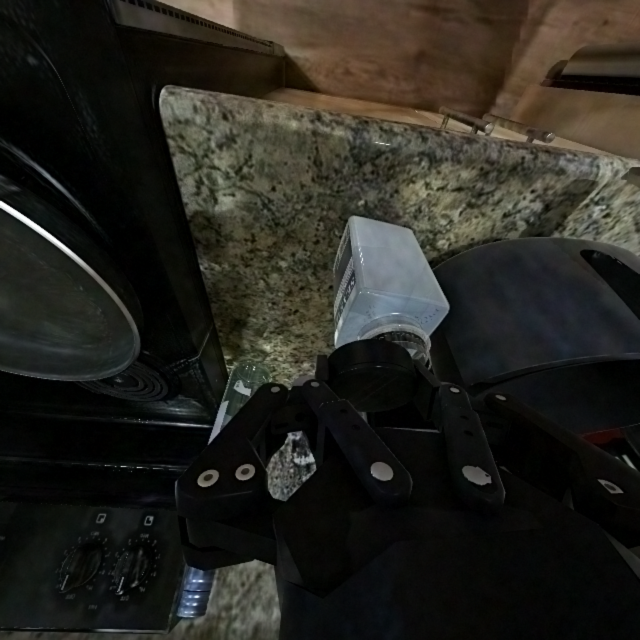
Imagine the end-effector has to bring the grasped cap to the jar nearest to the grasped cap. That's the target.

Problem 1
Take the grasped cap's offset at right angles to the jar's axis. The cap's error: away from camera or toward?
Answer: Toward the camera.
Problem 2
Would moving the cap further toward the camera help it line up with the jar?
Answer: No
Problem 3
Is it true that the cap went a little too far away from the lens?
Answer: No
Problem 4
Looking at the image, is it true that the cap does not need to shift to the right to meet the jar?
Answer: No
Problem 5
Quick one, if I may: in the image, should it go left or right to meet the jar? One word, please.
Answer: right
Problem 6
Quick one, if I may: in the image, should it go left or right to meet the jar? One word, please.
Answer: right
